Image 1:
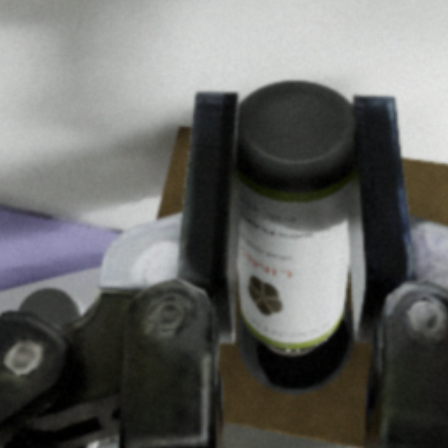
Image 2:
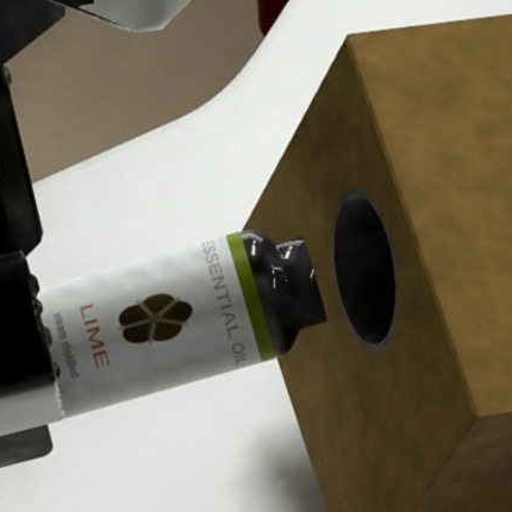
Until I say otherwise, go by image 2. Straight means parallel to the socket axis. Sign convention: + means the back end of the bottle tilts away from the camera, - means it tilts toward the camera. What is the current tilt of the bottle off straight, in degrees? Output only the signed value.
+21

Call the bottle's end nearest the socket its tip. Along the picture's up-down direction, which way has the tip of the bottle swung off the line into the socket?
Upward
